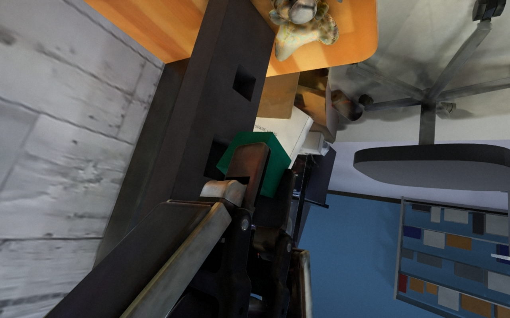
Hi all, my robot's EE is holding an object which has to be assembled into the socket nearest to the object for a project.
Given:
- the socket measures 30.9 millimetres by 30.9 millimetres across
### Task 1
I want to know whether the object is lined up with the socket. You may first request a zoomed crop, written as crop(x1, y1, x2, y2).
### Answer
crop(190, 80, 310, 200)
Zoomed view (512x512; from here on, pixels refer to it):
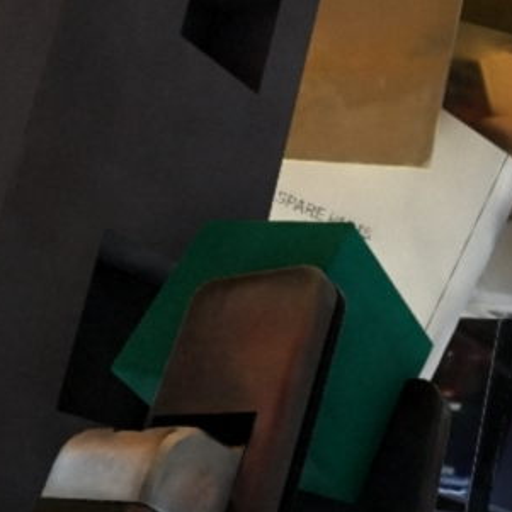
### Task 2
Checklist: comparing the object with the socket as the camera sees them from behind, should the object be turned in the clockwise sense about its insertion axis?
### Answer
No
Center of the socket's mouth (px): (150, 344)
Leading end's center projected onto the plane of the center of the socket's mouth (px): (149, 343)
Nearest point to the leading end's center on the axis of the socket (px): (211, 347)
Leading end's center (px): (210, 346)
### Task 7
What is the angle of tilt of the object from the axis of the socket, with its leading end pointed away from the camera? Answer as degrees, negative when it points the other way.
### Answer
1.1
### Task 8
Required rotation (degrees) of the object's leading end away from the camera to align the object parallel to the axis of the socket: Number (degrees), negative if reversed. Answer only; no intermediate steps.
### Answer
-1.1
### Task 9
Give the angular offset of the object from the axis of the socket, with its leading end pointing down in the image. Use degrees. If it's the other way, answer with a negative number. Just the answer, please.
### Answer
-3.9
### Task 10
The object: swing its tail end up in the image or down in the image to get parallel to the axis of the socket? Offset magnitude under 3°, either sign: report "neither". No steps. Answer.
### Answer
Up
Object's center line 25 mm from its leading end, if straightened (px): (334, 352)
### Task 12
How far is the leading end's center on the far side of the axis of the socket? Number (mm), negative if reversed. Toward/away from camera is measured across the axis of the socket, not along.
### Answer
-0.1
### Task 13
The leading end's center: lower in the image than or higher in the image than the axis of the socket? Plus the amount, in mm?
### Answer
Higher, 0.1 mm
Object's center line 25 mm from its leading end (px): (331, 364)
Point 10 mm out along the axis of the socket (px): (190, 346)
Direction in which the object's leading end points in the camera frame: [-0.74, -0.10, 0.66]
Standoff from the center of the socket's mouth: 14.8 mm
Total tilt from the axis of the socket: 4.0°
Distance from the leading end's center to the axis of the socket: 0.2 mm
